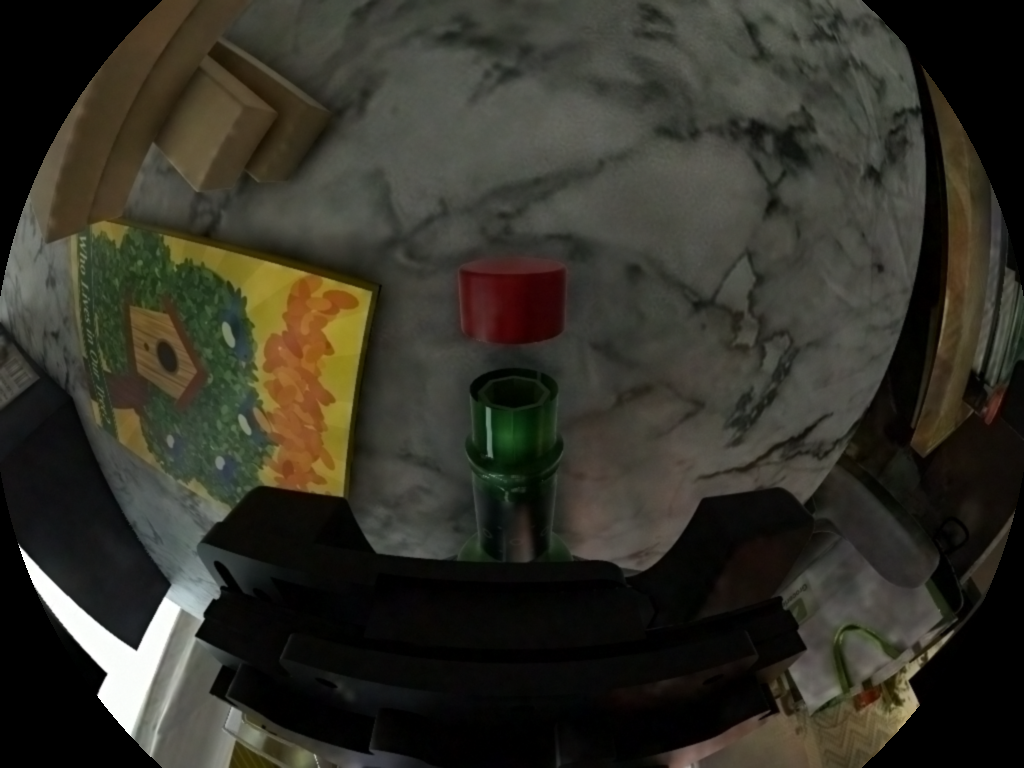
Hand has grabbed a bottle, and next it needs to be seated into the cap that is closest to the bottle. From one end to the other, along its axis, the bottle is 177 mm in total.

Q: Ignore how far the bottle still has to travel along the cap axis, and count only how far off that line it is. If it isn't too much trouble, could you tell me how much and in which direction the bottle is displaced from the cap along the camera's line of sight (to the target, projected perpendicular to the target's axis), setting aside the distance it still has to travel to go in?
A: 1.6 mm away from the camera
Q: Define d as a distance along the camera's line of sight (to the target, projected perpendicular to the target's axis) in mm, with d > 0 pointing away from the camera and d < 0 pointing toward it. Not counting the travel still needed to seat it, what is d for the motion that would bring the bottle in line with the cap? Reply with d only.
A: -1.6
